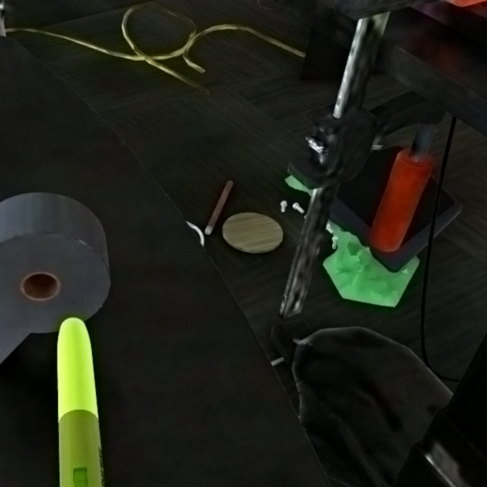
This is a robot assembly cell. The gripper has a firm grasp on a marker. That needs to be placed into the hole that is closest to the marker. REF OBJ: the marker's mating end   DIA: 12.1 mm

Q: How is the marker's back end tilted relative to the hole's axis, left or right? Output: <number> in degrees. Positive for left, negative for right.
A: 0
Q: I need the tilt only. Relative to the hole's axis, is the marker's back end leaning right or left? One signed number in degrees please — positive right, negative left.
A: 0
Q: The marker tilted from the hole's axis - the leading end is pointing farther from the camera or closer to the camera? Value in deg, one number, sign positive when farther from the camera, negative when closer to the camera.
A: 11
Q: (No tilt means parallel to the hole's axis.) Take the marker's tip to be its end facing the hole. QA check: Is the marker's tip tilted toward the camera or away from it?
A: The tip is tilted 11° away from the camera.
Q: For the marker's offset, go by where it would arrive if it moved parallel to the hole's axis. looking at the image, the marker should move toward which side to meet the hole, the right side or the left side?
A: the left side
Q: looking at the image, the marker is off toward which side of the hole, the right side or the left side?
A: the right side
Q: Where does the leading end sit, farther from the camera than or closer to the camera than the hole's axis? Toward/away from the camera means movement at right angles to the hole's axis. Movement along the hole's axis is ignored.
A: farther
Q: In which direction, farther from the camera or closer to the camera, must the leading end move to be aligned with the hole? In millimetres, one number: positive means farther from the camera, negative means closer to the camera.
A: -3.8
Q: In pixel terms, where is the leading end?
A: (72, 326)
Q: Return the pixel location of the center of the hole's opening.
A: (40, 286)
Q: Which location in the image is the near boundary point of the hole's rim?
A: (39, 273)
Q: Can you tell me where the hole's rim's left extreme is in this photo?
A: (23, 287)
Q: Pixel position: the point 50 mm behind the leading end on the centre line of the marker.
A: (78, 421)
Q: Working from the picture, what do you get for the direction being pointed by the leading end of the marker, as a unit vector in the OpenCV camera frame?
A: [-0.05, -0.52, 0.85]
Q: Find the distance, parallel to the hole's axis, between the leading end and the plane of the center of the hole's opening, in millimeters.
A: 17.8 mm
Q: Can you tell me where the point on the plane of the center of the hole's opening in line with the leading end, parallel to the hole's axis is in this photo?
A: (70, 292)
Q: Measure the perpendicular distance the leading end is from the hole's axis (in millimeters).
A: 12.2 mm
